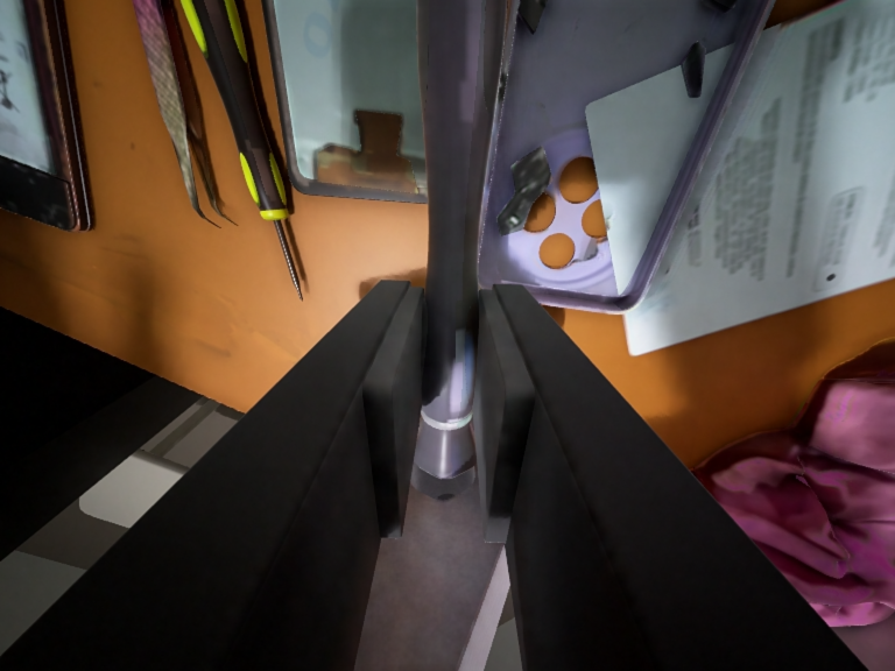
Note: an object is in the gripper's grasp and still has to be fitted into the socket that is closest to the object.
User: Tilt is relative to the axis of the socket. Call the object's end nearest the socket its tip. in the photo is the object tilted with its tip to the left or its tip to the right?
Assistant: left
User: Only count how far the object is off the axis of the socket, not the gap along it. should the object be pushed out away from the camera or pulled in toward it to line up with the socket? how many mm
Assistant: pushed out away from the camera, 2.2 mm
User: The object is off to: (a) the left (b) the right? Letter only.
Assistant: b
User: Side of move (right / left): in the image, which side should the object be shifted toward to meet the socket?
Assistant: Left
